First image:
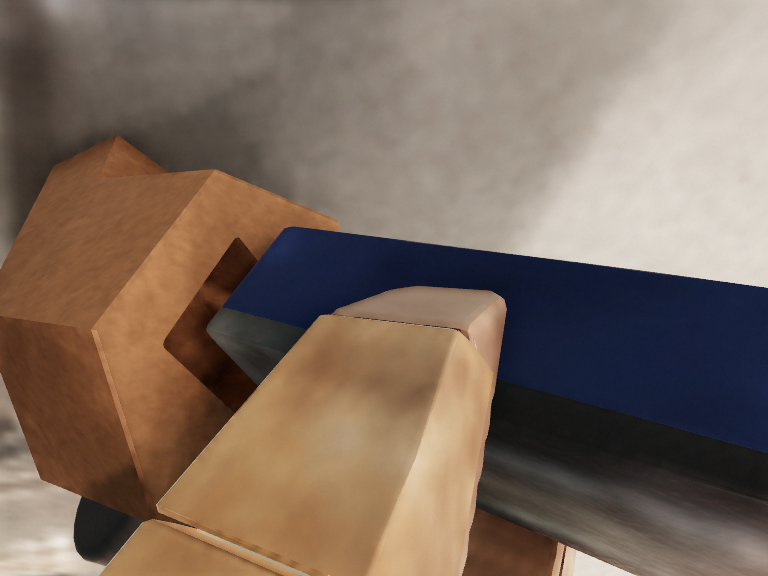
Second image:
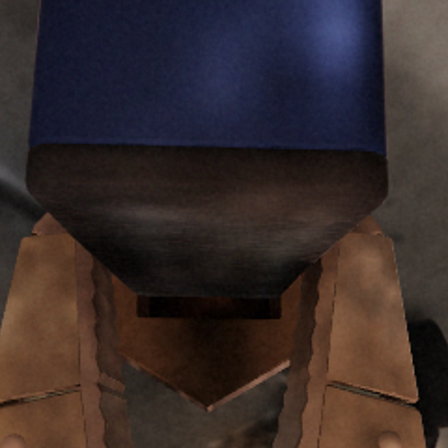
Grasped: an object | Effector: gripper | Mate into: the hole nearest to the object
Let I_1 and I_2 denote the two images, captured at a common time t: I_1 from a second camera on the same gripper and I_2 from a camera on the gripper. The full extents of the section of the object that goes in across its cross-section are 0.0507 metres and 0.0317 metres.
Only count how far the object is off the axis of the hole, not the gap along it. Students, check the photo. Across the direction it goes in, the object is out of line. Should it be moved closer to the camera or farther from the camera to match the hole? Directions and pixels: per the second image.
Closer
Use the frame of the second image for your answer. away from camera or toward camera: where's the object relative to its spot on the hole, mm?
away from camera, 5.3 mm
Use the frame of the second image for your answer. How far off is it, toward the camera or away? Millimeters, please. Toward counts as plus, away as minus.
-5.3 mm
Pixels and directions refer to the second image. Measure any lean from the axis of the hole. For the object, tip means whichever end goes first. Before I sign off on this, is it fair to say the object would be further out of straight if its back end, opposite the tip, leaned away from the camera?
No
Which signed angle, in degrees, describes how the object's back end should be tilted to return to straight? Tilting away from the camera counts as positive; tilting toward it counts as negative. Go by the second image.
+7.2°
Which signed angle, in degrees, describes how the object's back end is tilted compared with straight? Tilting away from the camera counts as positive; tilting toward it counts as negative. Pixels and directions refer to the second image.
-7.2°
